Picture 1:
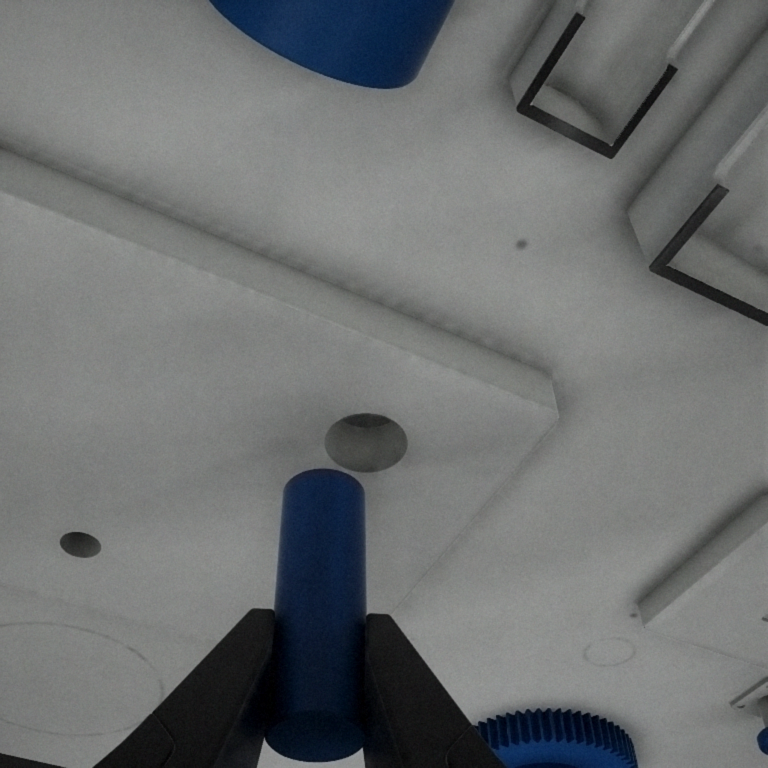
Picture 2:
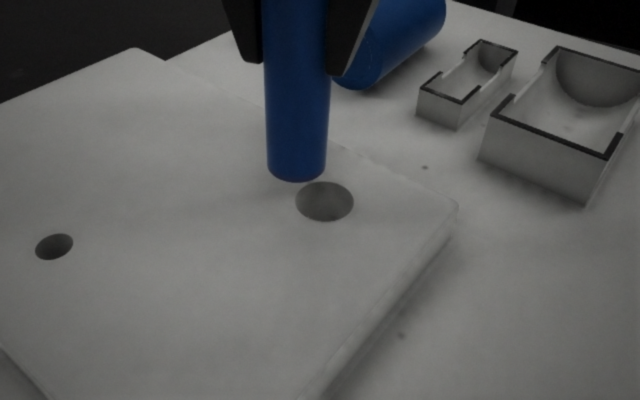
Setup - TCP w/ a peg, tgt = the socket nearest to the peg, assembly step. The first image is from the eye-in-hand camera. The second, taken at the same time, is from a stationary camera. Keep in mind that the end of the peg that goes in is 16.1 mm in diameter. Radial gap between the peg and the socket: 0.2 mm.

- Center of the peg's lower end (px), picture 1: (324, 494)
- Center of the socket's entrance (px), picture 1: (366, 444)
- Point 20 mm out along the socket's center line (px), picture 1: (364, 519)
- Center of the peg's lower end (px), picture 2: (296, 164)
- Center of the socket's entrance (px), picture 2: (324, 200)
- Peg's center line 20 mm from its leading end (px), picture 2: (296, 102)
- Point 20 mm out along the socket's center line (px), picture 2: (326, 144)
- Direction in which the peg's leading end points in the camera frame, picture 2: [-0.03, 0.72, 0.70]
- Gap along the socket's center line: 13 mm
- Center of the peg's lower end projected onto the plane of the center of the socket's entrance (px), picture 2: (296, 198)
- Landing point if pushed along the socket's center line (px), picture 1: (327, 447)
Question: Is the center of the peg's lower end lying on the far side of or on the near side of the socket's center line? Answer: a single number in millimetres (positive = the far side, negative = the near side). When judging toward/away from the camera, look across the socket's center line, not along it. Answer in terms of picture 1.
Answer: 2
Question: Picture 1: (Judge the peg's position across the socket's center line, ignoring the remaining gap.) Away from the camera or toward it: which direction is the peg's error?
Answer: Away from the camera.
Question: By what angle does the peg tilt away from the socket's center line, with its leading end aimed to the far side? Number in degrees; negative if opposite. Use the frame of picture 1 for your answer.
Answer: -1
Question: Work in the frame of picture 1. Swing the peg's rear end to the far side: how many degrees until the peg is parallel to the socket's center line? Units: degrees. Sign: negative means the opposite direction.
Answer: -1
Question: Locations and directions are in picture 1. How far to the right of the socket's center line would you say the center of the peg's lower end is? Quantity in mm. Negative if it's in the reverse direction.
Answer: -8
